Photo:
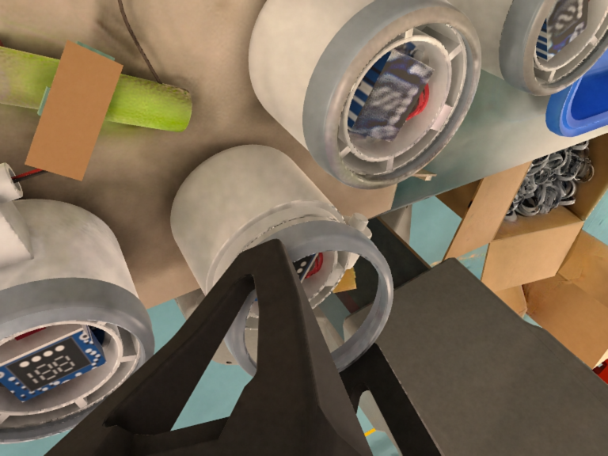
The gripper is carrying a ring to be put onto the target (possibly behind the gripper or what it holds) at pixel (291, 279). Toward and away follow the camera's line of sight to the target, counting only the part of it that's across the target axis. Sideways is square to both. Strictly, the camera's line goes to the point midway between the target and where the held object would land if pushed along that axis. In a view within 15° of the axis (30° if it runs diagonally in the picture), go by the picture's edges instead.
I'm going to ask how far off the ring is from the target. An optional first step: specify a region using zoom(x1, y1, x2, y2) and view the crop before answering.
zoom(170, 110, 470, 410)
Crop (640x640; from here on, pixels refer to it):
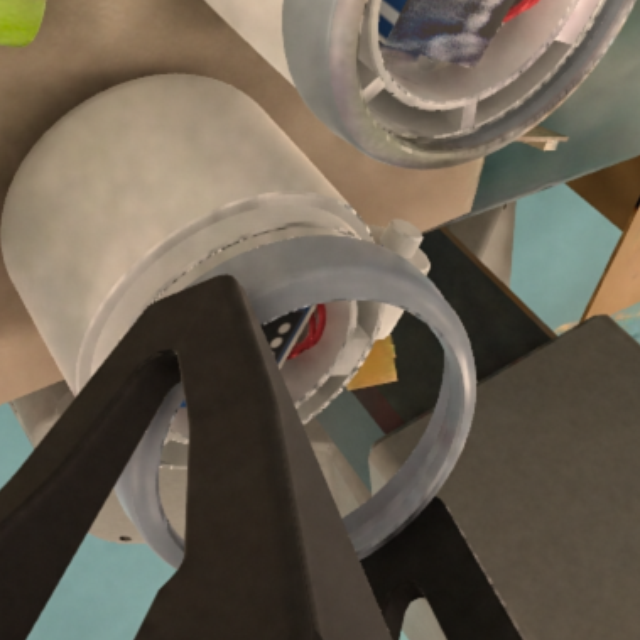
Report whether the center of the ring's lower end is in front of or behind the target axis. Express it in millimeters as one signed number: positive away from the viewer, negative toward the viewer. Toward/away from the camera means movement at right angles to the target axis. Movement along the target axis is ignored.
0
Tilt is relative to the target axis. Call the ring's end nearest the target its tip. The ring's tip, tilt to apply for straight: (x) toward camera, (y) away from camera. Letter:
x
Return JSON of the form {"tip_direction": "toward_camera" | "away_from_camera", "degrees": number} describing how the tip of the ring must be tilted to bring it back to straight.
{"tip_direction": "toward_camera", "degrees": 16}
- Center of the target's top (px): (258, 361)
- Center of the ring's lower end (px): (289, 405)
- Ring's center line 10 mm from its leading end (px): (314, 441)
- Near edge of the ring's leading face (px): (196, 276)
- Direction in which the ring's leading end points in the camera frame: [-0.38, -0.42, 0.82]
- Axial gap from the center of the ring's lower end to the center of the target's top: 11 mm
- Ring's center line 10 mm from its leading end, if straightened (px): (321, 451)
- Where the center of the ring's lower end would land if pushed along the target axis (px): (256, 360)
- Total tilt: 16 deg
